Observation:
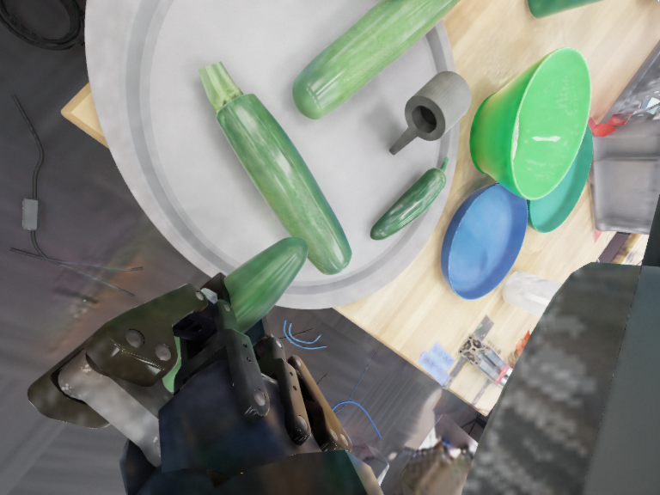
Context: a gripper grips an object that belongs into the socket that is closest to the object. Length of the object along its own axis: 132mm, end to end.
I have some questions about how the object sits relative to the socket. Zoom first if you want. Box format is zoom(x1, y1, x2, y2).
zoom(210, 60, 570, 420)
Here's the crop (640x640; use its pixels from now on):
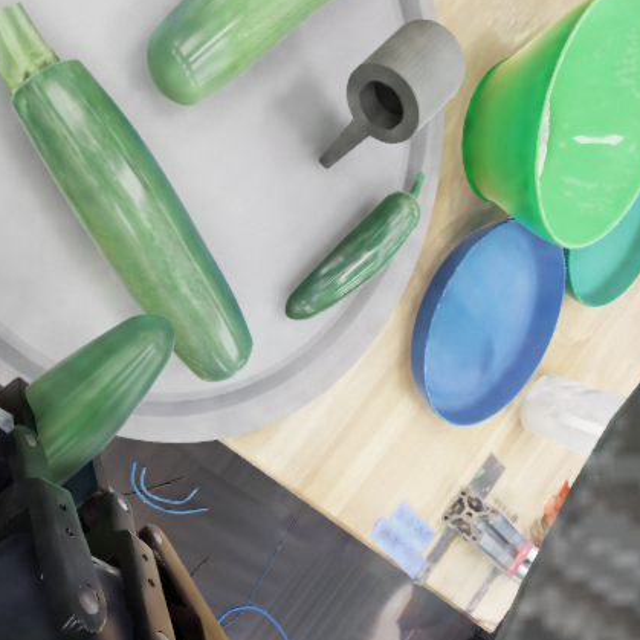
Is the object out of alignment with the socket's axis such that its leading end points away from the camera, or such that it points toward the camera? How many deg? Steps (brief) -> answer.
If it were straight, the object would be seen about 84° from end-on
It's seen about 89° from end-on
Its tail end leans 89 - 84 = 5° away from the camera, so its leading end points toward the camera
Answer: Toward, 5 deg
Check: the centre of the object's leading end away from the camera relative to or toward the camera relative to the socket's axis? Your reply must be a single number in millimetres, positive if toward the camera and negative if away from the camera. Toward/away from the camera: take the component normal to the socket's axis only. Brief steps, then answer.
Leading end at (169, 319), socket at (380, 106)
Gap along the axis ≈ 139.4 mm
Pushed straight in, it lands at (397, 99)
Its miss has a component of 17.1 px toward the camera
Scale that way ≈ 1.71 px/mm
Offset = 17.1 / 1.71 = 10.0 mm
Answer: 10.0
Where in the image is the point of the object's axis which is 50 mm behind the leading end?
(75, 409)
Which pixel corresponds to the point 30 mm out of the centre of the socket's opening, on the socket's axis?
(337, 147)
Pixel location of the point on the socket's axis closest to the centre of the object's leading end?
(162, 316)
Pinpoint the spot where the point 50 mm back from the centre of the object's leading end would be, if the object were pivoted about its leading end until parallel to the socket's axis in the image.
(73, 411)
